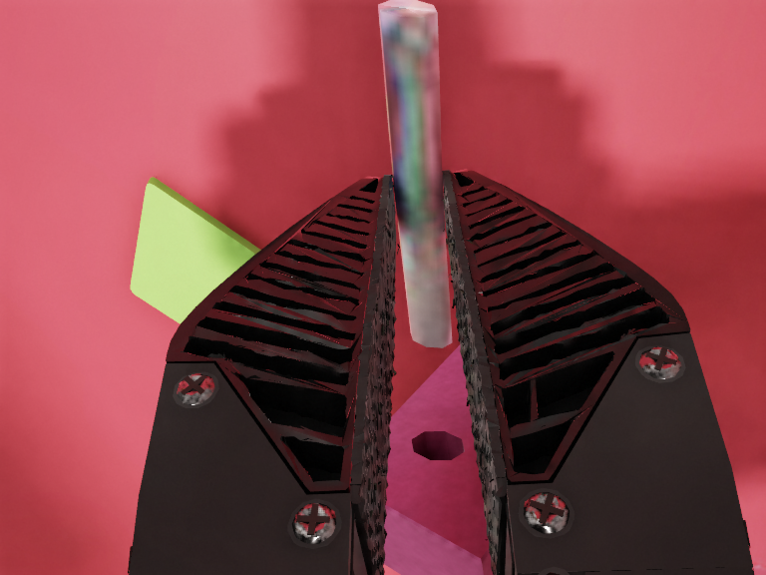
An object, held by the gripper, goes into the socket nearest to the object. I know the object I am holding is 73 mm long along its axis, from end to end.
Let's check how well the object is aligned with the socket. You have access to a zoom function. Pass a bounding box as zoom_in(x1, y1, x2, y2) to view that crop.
zoom_in(200, 140, 630, 570)
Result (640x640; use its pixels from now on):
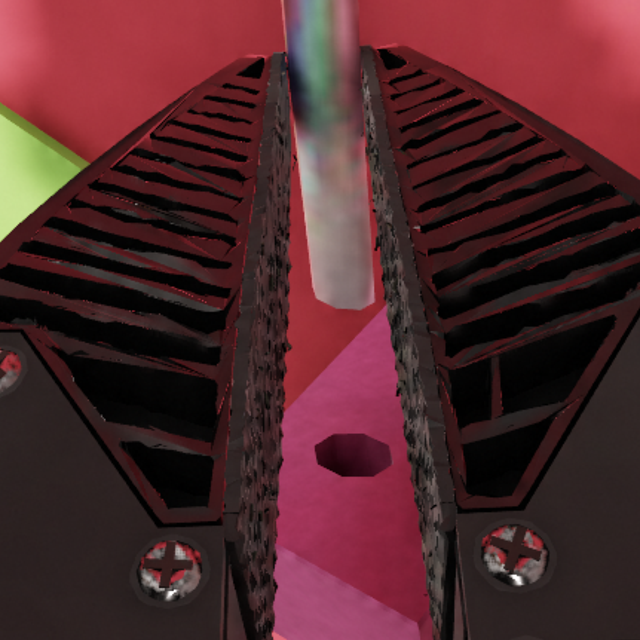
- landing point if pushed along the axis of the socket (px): (364, 427)
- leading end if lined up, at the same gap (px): (330, 321)
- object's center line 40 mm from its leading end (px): (327, 68)
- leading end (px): (343, 294)
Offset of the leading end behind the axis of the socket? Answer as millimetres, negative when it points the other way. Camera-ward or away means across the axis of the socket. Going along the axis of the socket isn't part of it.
5.2
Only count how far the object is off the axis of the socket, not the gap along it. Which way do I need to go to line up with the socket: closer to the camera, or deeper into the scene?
Closer to the camera.
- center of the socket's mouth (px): (353, 454)
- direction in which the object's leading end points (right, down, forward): [0.09, 0.70, 0.71]
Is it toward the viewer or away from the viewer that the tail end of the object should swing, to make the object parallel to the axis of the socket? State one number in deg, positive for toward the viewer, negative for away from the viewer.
-7.8
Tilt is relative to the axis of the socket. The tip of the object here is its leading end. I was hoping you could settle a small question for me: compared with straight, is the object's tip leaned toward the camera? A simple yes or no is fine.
No
